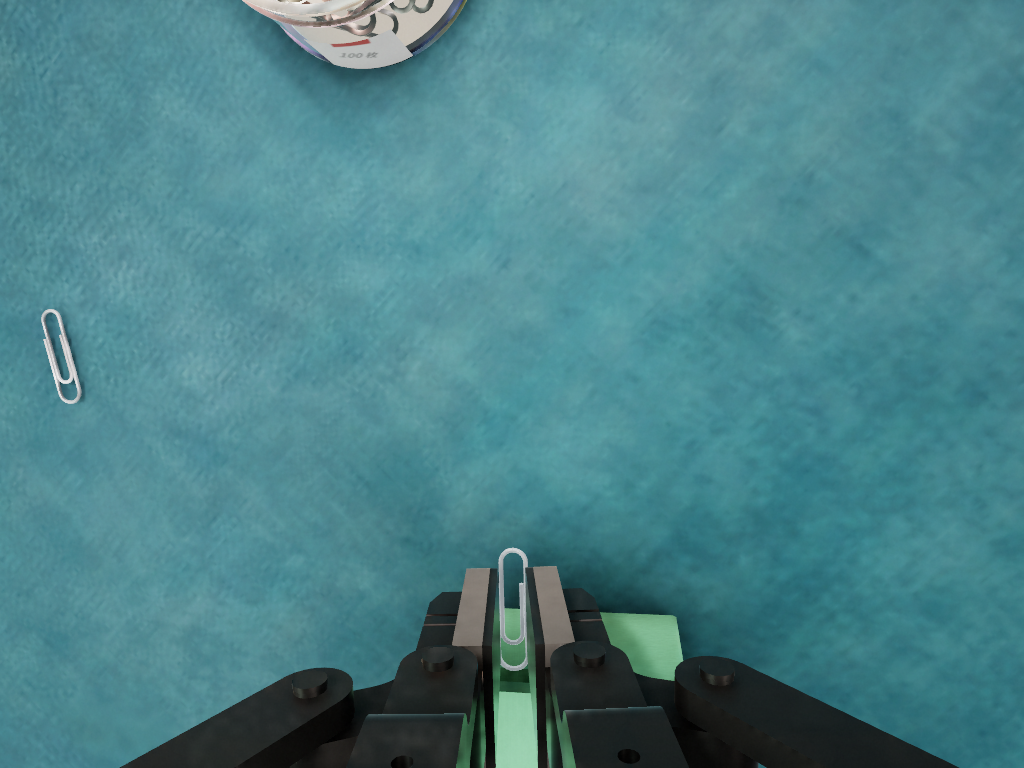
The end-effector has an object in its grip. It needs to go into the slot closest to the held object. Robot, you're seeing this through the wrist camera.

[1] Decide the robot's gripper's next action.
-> Twist the object 2.3° clockwise, as seen from its tail end. Then guide it straight in.
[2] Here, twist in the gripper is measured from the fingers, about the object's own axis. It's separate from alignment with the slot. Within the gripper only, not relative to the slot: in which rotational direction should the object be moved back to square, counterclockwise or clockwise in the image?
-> Counterclockwise
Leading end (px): [513, 670]
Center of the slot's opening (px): [514, 674]
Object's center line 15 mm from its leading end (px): [512, 605]
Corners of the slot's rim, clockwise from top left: [490, 666], [543, 669], [540, 683], [485, 680]
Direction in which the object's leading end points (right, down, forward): [0.03, 0.99, 0.11]
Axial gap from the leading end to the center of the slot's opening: 1 mm
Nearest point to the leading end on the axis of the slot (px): [514, 671]
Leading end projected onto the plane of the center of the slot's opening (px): [513, 674]
